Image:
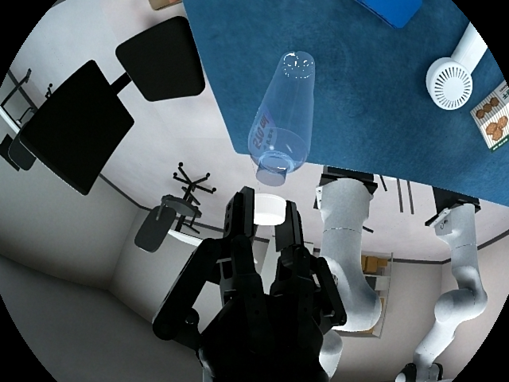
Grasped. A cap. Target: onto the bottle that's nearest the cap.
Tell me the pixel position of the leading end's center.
[265, 201]
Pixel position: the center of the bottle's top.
[275, 165]
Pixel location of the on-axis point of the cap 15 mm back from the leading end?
[264, 220]
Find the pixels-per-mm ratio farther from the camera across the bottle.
0.7
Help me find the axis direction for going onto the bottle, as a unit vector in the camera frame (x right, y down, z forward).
[0.26, -0.85, 0.45]
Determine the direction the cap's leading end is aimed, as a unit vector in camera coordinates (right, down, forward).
[0.10, -0.91, 0.41]
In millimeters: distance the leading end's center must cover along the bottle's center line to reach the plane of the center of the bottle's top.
35 mm
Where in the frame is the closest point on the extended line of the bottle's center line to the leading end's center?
[266, 201]
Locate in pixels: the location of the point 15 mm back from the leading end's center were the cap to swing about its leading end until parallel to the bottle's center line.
[260, 219]
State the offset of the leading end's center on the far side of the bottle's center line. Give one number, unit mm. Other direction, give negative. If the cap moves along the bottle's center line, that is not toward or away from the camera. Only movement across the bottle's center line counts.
0
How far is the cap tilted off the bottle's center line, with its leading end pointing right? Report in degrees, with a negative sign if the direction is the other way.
-10
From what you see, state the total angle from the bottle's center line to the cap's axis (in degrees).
10 deg
